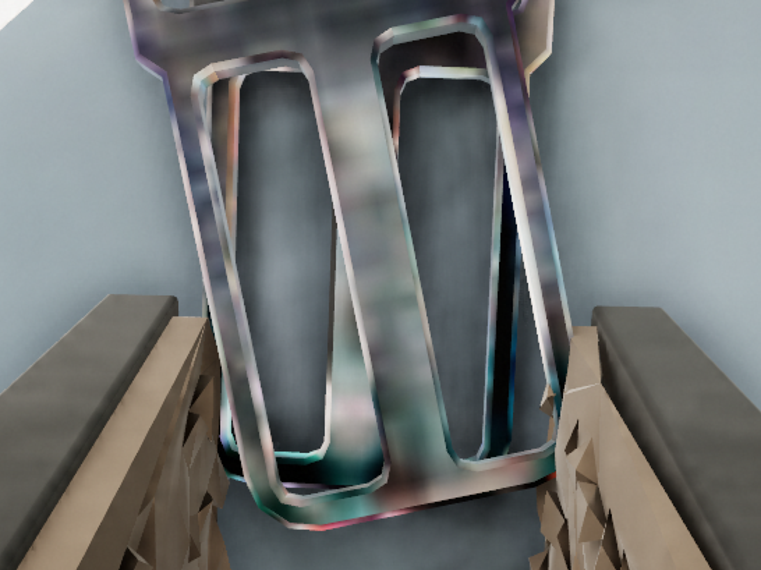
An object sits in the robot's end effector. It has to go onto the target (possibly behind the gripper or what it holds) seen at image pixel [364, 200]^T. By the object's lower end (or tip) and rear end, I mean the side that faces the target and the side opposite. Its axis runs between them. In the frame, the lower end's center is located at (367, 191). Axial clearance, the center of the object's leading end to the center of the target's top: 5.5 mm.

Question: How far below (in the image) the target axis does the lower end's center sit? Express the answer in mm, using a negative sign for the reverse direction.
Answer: -0.3
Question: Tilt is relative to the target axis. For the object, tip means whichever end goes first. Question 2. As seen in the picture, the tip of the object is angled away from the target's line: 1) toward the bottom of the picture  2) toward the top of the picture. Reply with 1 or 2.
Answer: 1
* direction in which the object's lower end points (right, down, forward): [-0.02, -0.03, 1.00]
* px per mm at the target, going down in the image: 16.8
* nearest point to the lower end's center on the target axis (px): (361, 196)
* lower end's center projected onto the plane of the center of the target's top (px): (370, 196)
